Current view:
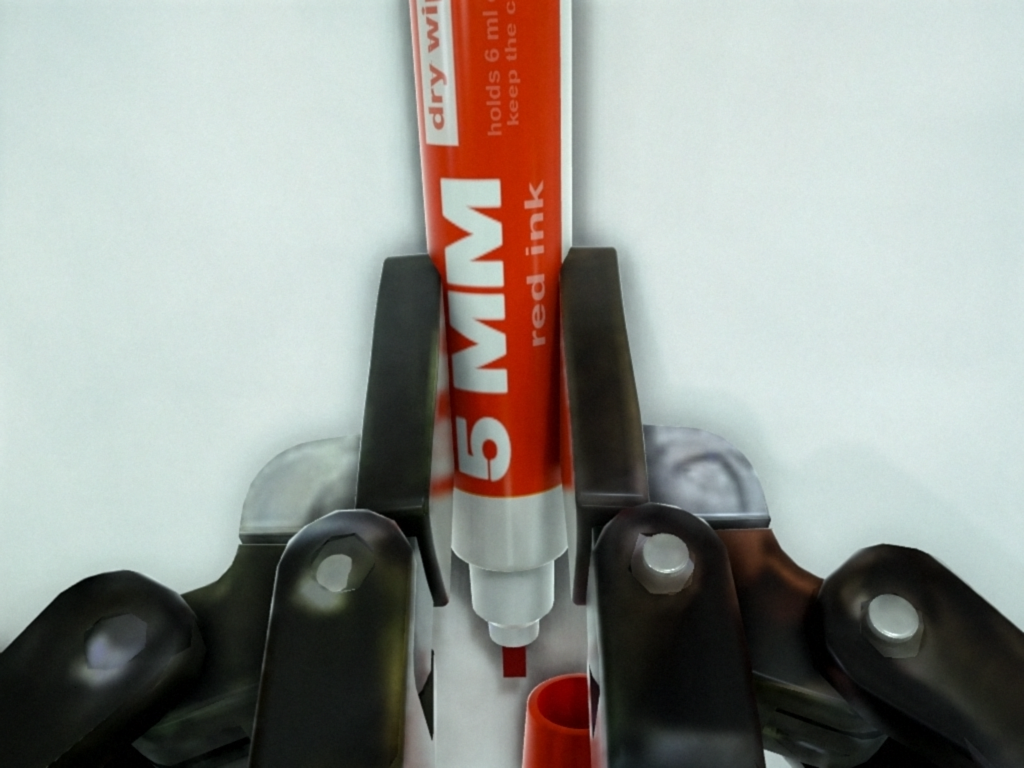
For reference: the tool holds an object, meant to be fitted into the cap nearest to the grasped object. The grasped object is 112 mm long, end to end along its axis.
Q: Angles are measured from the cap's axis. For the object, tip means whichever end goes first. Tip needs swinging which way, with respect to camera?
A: Toward the camera.

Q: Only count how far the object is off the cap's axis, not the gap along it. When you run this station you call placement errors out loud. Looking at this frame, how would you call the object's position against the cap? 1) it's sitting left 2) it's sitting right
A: 1

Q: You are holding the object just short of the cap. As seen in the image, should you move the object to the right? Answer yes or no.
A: Yes

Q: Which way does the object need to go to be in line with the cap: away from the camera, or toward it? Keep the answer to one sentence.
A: It needs to go toward the camera.
